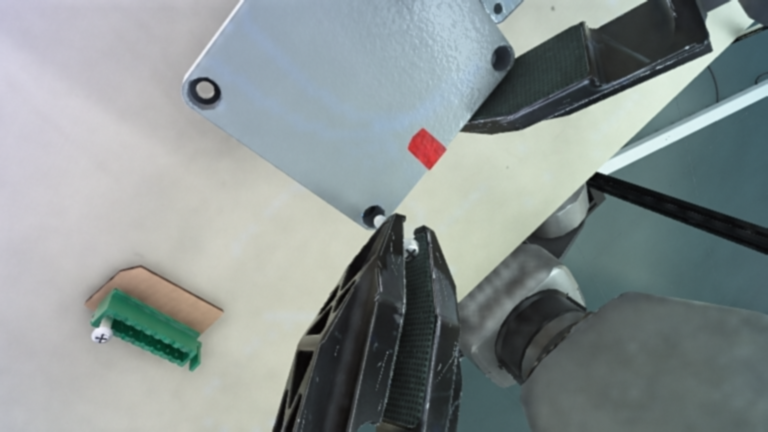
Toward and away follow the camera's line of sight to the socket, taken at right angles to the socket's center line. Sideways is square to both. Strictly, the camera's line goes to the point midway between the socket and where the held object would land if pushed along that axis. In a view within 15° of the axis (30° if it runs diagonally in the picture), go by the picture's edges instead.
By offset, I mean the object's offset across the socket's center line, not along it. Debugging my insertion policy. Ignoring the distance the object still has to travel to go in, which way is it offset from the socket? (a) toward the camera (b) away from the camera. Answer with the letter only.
a
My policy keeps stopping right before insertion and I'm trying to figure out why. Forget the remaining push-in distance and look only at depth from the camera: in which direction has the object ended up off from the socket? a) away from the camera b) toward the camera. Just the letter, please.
b
